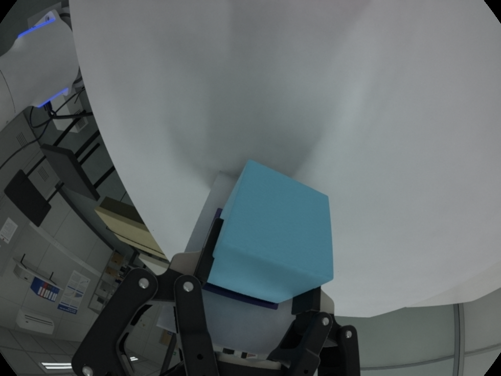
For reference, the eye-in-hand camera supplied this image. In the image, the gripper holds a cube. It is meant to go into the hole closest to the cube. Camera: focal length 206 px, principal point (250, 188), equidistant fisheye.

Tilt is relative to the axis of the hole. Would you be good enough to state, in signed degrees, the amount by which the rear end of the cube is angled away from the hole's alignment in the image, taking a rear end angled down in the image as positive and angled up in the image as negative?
-5.0°
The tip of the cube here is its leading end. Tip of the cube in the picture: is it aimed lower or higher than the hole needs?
lower
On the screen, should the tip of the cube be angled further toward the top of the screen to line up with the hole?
Yes
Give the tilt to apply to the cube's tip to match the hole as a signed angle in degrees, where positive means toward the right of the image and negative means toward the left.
+4.3°
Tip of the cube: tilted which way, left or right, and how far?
4.3° to the left
